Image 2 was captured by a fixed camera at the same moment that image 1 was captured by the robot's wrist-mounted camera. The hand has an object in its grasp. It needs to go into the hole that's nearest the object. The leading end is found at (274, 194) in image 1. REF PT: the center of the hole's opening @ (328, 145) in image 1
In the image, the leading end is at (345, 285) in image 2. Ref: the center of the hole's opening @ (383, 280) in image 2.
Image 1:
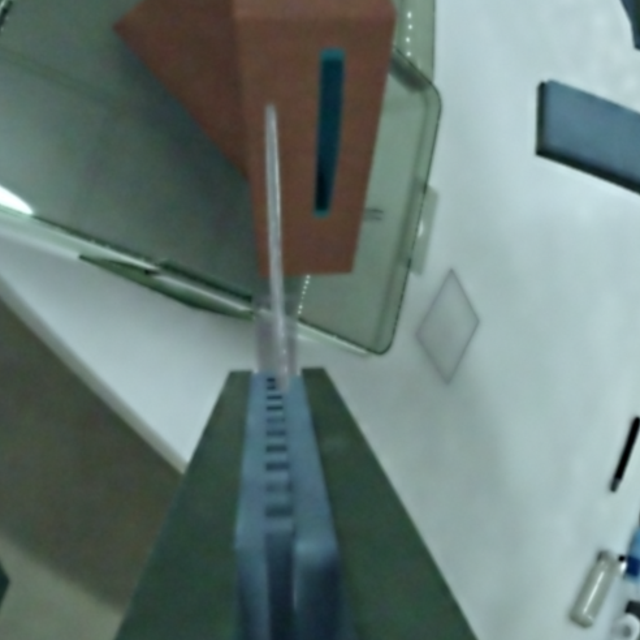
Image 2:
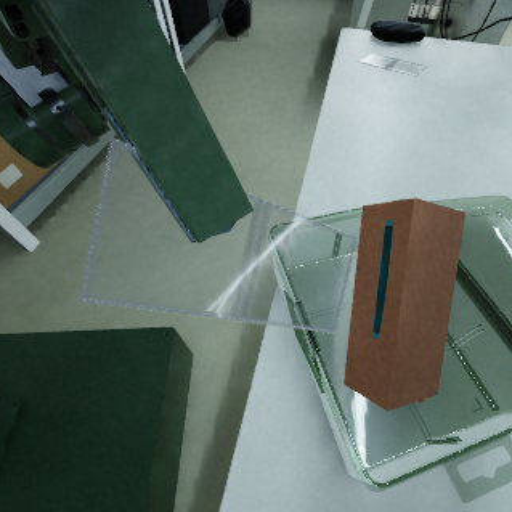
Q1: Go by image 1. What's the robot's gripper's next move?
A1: Swing the object's tail end 10° farther from the camera, pivoting on its leading end. Move the object 13.9 mm right and 3.0 mm closer to the camera. Then slide it straight in.
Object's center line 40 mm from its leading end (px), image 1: (284, 331)
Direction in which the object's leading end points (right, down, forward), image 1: [-0.04, -0.89, 0.46]
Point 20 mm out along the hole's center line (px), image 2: (353, 280)
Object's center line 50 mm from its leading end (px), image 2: (260, 263)
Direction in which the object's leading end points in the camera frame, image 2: [0.81, 0.17, 0.56]
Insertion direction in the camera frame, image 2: [0.84, 0.00, 0.54]
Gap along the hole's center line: 11.6 mm
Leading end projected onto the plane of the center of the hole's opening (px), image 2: (361, 285)
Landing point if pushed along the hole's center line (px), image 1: (272, 159)
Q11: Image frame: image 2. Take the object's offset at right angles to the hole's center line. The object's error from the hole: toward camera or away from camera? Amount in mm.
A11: Away from camera, 13.9 mm.
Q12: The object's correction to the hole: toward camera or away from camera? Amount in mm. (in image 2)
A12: Toward camera, 13.9 mm.
